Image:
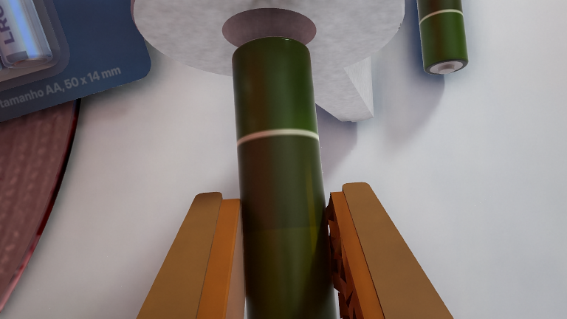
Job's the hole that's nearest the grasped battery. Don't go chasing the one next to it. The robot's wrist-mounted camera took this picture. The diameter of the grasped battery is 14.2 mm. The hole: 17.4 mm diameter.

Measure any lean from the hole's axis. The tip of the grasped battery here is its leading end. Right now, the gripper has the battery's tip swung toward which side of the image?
Left
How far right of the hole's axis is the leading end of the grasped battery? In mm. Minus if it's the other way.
0
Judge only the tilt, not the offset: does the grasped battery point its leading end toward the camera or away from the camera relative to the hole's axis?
away
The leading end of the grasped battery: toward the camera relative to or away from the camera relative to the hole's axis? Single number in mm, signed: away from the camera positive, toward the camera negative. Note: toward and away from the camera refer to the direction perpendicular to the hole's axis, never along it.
-1
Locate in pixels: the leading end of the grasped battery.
[270, 47]
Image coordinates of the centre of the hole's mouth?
[269, 33]
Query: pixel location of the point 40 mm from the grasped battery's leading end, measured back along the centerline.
[288, 274]
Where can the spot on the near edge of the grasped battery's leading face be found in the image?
[269, 28]
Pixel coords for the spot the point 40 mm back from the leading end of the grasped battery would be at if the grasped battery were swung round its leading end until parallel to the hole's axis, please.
[272, 274]
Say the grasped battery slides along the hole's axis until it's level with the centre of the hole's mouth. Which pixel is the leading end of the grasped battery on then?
[270, 31]
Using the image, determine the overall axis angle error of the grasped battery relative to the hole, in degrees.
5°
